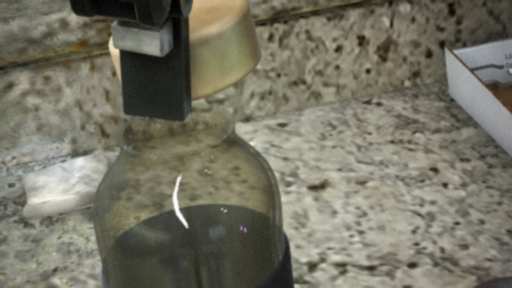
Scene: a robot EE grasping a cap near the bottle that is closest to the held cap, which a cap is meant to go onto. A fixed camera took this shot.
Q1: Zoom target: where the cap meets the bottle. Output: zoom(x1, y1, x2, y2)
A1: zoom(30, 0, 310, 280)
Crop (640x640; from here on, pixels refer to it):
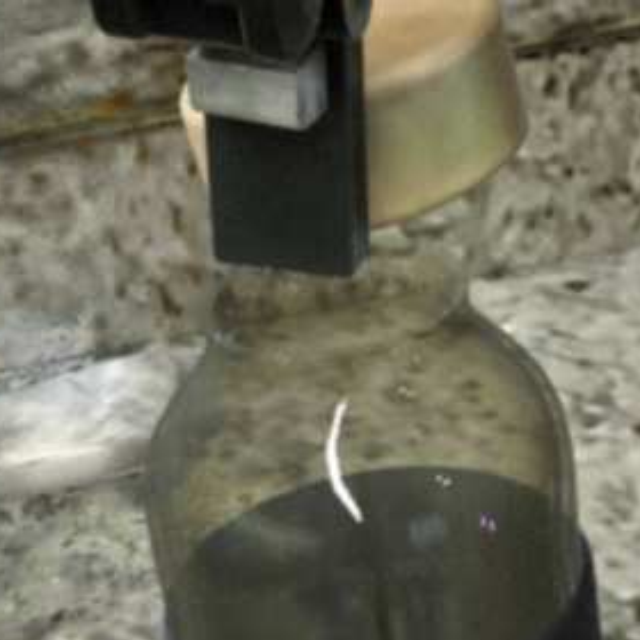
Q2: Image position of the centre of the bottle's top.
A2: (334, 293)
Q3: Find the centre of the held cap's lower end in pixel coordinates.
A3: (376, 173)
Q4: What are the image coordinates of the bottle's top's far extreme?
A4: (327, 236)
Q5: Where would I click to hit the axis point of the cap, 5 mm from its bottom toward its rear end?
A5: (366, 143)
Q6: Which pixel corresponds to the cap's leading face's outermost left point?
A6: (219, 219)
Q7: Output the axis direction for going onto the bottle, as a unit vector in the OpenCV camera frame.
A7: [0.10, 0.88, 0.45]
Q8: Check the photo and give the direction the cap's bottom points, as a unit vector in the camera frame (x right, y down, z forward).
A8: [0.26, 0.87, 0.41]
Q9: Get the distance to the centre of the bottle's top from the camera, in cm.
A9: 36.8 cm
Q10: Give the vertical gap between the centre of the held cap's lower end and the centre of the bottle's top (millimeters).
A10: 12 mm
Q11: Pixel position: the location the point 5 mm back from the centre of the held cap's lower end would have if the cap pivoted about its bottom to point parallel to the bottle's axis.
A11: (371, 142)
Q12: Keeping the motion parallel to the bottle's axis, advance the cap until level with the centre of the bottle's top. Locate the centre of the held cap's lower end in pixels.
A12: (386, 246)
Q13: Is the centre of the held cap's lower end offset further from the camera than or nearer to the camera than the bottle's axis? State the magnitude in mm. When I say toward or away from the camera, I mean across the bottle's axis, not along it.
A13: further, 14 mm
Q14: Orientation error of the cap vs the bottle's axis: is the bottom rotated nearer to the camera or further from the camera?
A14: nearer
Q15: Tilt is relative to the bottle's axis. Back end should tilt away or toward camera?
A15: toward
